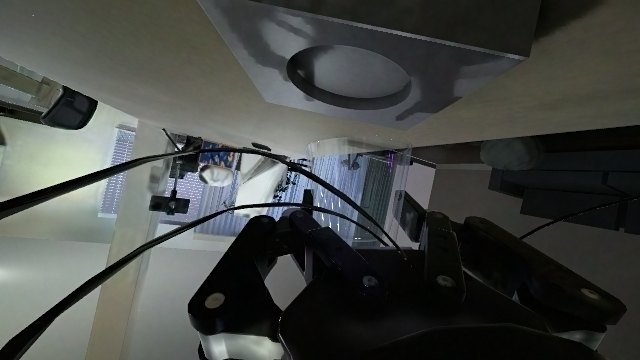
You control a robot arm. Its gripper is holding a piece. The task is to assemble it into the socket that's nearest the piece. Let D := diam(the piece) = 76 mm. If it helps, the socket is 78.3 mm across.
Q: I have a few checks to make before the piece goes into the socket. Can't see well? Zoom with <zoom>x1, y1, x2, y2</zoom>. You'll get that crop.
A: <zoom>260, 0, 560, 300</zoom>
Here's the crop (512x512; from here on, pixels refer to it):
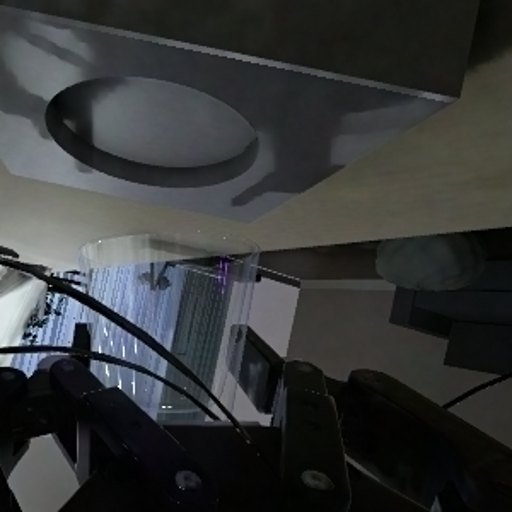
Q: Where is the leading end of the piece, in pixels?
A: (164, 254)
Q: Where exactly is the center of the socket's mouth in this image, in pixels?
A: (147, 146)
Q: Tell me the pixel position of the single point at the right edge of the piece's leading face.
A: (254, 254)
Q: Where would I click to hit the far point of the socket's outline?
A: (144, 184)
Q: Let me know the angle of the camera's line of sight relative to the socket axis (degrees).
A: 65 degrees
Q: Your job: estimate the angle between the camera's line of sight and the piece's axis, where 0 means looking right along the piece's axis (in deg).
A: 77 degrees
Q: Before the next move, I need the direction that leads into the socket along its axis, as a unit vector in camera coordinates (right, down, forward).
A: [0.21, -0.98, 0.01]
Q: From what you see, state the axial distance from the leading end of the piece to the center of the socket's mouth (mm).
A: 34.3 mm
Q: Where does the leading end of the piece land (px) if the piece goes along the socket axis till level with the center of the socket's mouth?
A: (180, 177)
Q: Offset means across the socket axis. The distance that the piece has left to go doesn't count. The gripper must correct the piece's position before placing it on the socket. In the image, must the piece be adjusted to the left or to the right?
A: To the left
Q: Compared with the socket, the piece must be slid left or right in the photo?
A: Left
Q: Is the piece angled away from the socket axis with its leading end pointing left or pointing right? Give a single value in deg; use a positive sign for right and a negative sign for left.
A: -11
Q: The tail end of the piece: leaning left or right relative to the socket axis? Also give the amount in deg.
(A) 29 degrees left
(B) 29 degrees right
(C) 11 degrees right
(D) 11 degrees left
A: C
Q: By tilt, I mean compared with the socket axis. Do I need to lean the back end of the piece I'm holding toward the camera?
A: No.
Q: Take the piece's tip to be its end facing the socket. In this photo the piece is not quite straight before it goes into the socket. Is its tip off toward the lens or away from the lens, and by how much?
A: Away from the lens, 3°
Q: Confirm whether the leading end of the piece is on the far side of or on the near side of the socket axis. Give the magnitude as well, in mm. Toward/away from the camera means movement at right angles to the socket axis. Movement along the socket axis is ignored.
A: Far side, 22.8 mm
